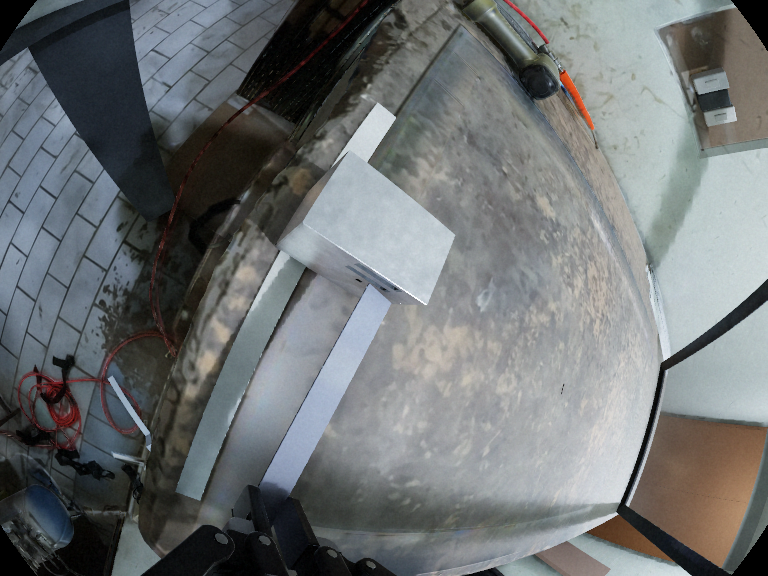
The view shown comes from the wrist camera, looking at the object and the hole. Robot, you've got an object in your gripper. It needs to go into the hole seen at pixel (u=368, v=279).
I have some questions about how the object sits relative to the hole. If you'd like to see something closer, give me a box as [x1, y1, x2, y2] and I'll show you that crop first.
[280, 230, 470, 420]
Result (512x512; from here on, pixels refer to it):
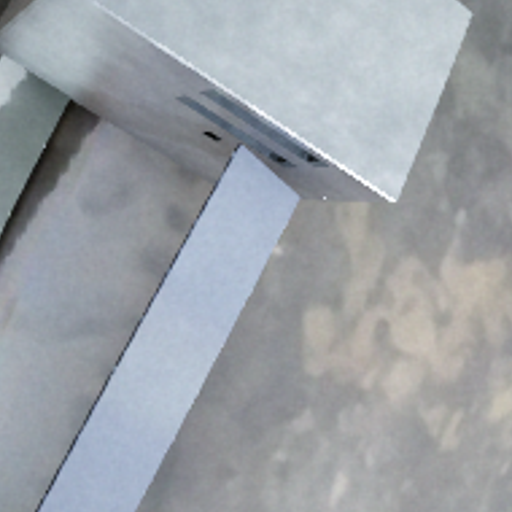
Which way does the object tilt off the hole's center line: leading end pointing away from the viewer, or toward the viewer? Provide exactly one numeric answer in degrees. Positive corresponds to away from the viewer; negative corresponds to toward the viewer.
4.8
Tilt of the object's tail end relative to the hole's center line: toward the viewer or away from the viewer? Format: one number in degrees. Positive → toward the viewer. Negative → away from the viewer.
4.8
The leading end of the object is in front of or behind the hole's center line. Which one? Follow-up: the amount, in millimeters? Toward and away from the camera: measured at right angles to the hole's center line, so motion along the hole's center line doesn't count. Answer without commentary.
behind, 5.5 mm
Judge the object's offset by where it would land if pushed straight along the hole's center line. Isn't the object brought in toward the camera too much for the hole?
No
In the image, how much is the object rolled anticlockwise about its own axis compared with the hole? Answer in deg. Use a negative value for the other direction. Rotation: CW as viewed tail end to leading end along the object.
-11.7
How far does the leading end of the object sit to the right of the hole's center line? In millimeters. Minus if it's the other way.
9.1
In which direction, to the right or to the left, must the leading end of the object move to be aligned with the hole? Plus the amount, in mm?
left, 9.1 mm
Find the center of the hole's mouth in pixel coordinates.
[237, 133]
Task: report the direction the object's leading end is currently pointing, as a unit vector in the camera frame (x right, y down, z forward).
[0.44, -0.82, 0.35]
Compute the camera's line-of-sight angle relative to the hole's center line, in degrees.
74.2°
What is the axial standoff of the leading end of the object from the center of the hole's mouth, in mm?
2.7 mm
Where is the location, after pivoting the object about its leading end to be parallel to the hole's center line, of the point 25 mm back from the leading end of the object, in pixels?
[217, 282]
